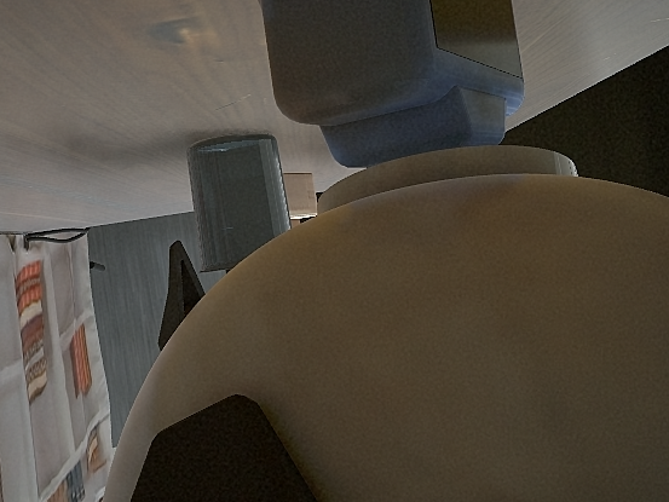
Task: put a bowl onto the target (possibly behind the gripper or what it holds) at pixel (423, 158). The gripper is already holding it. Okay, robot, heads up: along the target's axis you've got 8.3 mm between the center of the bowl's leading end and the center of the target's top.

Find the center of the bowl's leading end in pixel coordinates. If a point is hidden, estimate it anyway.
(444, 194)

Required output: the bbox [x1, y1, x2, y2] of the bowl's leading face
[317, 144, 576, 229]

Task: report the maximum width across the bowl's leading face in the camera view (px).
262 px

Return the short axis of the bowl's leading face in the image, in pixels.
76 px

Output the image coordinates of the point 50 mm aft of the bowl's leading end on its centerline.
(479, 435)

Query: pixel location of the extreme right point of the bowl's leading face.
(575, 175)

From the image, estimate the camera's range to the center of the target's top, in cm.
16.1 cm

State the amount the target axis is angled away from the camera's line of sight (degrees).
85 deg

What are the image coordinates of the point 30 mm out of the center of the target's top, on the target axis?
(445, 295)

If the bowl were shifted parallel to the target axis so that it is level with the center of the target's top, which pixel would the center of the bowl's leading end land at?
(438, 156)

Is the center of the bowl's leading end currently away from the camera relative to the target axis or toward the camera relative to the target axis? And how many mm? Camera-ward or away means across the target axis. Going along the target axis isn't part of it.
Can't tell exactly from this view: probably between 4.0 mm toward and 9.0 mm away. I'd look again from closer, or from another side.

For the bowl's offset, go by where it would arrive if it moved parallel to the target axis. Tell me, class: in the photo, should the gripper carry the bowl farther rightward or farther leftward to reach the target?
It should carry it farther leftward.

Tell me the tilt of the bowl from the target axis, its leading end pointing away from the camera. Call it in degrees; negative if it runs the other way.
+15

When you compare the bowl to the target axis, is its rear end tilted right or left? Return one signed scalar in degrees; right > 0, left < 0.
-1
